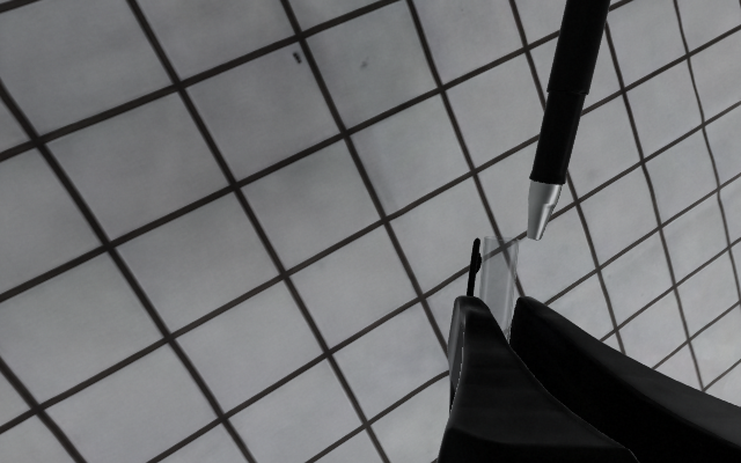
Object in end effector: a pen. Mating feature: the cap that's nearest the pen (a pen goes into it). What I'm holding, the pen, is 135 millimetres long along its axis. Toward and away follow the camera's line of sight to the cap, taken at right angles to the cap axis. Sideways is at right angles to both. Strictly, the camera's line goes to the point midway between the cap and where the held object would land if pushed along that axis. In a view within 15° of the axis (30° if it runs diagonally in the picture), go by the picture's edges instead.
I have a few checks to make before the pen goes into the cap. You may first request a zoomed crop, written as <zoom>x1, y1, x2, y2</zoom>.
<zoom>480, 80, 670, 270</zoom>
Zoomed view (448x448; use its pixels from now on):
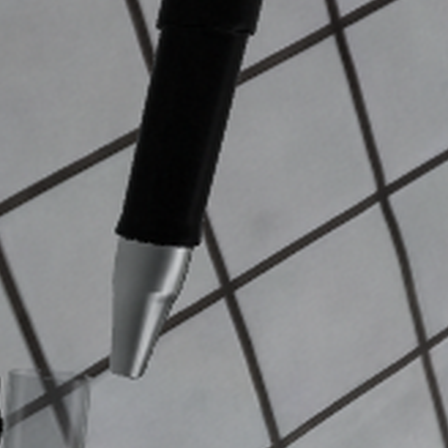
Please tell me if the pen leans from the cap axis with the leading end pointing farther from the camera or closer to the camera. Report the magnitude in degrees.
7 deg farther
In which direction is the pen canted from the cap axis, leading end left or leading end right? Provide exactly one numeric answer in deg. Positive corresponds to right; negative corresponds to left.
-6
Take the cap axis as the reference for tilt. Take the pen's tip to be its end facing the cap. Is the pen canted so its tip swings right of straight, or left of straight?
Left
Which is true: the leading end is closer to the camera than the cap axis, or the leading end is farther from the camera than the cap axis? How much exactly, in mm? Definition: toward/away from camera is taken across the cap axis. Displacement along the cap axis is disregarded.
Can't tell exactly from this view: probably between 14.0 mm closer and 1.0 mm closer. A closer look or another angle would help.
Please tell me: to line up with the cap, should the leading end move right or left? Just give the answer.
left
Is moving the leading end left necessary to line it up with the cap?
yes
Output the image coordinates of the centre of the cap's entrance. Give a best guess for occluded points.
(49, 374)
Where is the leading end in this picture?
(125, 374)
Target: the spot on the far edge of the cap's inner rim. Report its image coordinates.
(51, 370)
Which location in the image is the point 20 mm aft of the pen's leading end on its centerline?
(166, 196)
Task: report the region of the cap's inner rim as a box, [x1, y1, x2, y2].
[11, 368, 89, 379]
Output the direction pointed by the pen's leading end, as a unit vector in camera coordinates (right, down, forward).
[-0.11, 0.96, 0.27]
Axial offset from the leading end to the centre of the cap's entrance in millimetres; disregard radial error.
1.4 mm
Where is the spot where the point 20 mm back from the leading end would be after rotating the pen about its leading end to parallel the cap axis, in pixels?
(144, 194)
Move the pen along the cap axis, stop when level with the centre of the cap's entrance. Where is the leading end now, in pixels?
(124, 386)
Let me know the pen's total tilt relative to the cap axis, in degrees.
9
